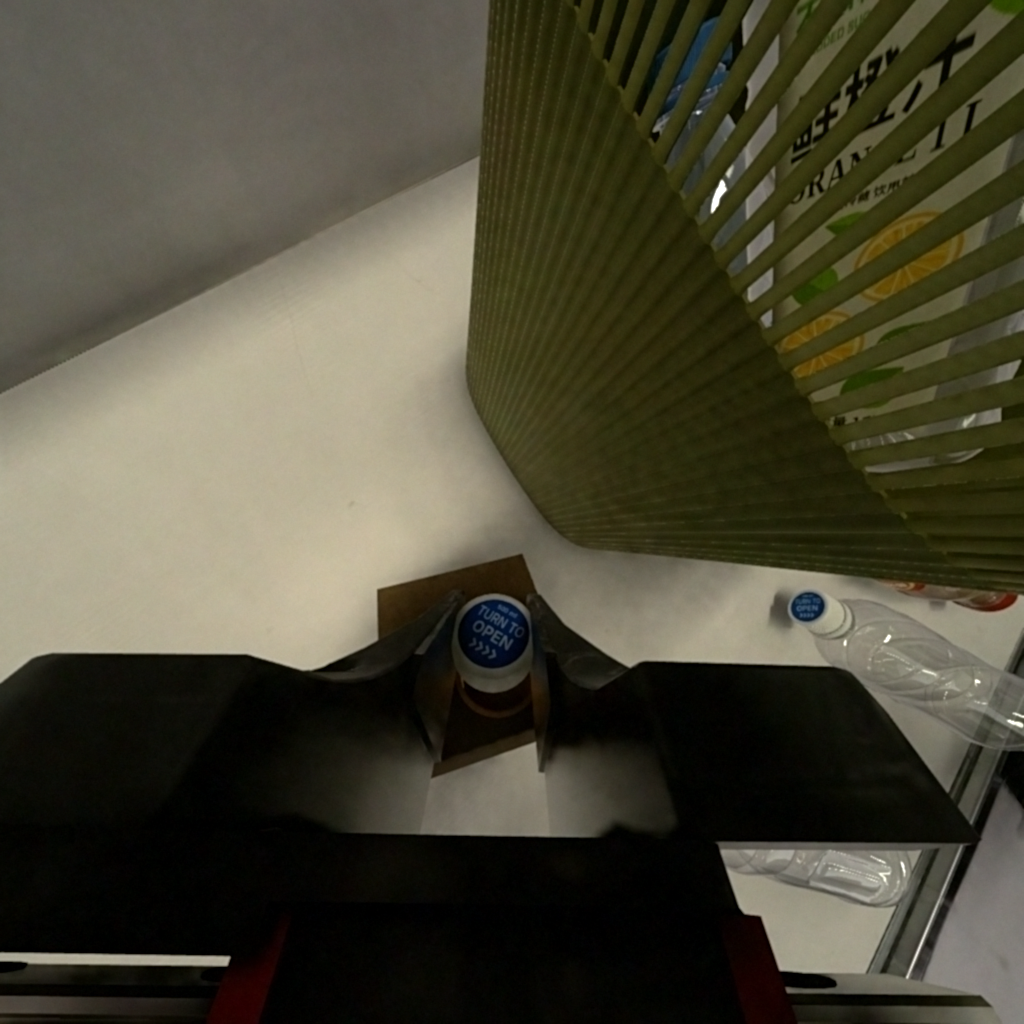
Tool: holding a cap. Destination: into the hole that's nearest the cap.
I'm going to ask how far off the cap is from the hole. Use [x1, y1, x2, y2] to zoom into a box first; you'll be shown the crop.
[430, 570, 600, 740]
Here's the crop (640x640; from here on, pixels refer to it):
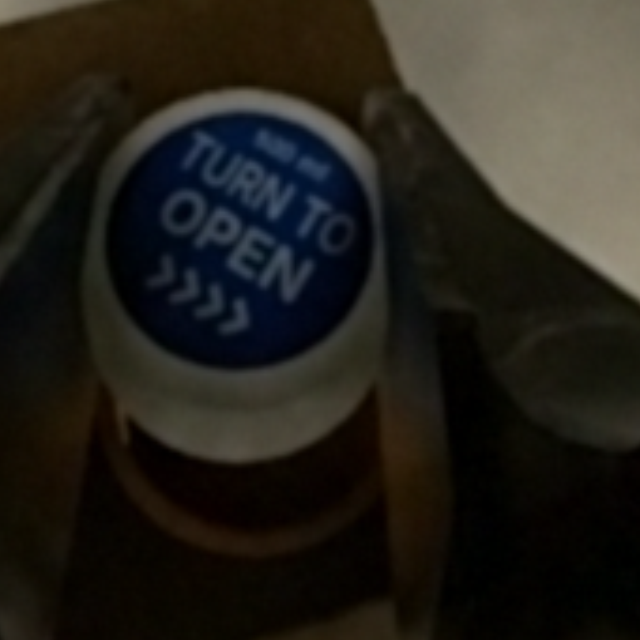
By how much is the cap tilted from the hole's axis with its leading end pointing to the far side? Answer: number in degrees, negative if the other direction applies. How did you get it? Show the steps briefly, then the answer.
If it were straight, the cap would be seen about 22° from end-on
It's seen about 22° from end-on
Its rear end leans 22 - 22 = 0°
So: 0
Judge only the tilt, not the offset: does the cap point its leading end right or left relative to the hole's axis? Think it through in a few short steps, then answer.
Leading end at (241, 295)
10 mm back along its center line: (240, 253)
If it were straight, that would be at (235, 253)
The difference has a component of 5.3 px right
At about 10.61 px/mm, that's 5.3 / 10.61 = 0.5 mm
Its rear end leans asin(0.5 / 10) = 3° that way, so its leading end points left
So: Left
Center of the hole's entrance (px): (258, 370)
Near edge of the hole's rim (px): (280, 528)
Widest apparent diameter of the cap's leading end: 311 px
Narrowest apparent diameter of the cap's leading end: 303 px
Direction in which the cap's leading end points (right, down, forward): [-0.03, 0.69, 0.72]
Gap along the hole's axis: 22.2 mm
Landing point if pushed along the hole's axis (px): (252, 374)
